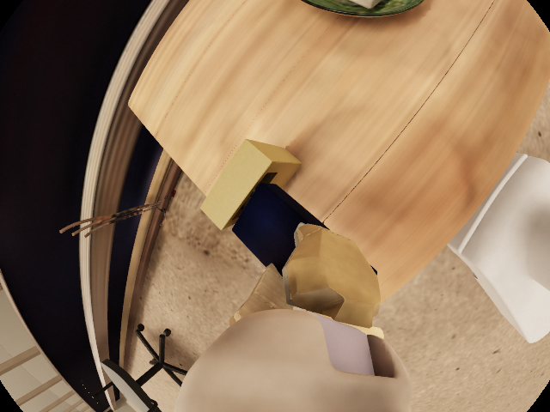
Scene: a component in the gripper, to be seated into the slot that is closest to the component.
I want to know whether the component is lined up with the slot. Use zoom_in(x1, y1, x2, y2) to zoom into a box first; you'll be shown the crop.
zoom_in(190, 140, 300, 250)
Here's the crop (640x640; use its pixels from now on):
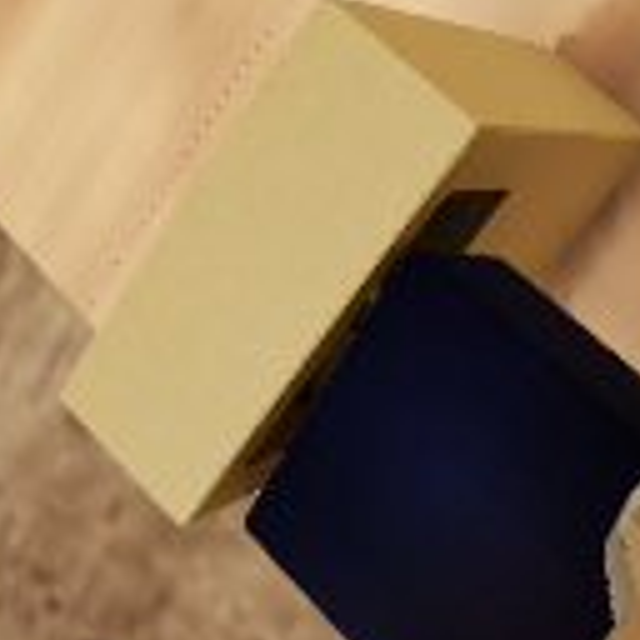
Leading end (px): (364, 386)
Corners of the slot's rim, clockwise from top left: (447, 192), (514, 187), (322, 434), (240, 469)
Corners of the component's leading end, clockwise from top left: (403, 241), (495, 249), (333, 505), (234, 524)
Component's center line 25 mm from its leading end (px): (467, 486)
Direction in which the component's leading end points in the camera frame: [-0.69, -0.62, 0.37]
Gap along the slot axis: 5.3 mm
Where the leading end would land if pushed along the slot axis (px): (341, 365)
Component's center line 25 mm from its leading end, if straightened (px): (473, 490)
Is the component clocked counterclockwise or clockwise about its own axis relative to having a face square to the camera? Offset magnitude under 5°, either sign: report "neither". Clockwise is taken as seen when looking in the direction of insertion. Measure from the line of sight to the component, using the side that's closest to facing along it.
Counterclockwise
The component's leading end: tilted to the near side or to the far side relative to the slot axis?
Far side
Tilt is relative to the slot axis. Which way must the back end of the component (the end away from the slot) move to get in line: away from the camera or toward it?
Away from the camera
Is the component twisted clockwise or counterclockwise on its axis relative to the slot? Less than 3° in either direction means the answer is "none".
none
